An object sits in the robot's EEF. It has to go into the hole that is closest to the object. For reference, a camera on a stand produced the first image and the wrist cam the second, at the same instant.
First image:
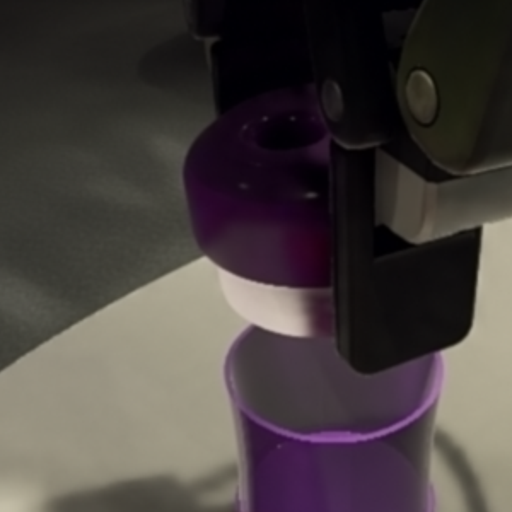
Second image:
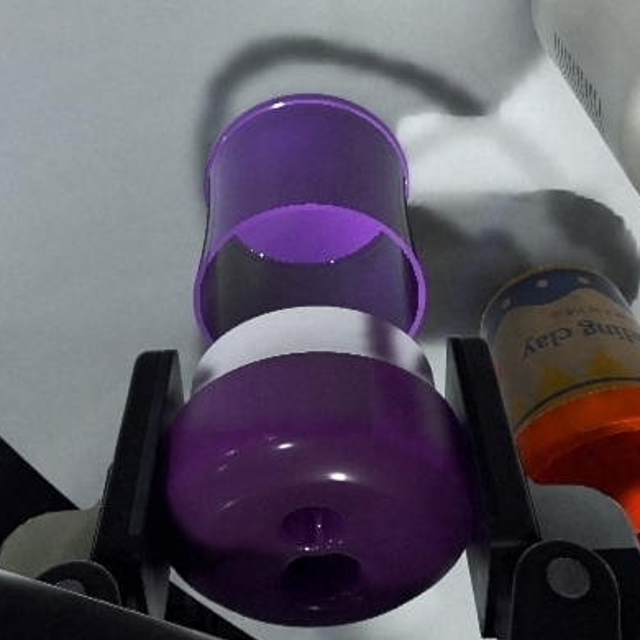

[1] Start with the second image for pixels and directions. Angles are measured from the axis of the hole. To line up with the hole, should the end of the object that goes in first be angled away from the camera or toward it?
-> away

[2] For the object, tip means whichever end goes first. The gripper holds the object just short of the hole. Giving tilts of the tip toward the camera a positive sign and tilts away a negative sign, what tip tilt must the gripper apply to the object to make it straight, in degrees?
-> -5°

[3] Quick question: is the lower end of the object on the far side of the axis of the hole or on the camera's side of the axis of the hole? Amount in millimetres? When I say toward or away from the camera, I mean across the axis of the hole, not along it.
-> 0.5 mm to the far side
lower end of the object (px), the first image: (331, 265)
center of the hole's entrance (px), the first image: (333, 363)
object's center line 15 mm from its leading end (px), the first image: (325, 191)
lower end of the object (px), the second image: (313, 395)
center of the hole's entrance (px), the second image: (309, 302)
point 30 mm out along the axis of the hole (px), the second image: (312, 425)
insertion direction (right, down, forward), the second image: [-0.04, -0.45, 0.89]
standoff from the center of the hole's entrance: 23.1 mm
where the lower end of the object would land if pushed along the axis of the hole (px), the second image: (311, 304)
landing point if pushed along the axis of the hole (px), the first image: (332, 364)

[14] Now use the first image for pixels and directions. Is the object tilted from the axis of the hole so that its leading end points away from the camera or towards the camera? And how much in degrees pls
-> 2 deg away

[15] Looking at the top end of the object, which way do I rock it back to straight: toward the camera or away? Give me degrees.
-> Away from the camera, 2°
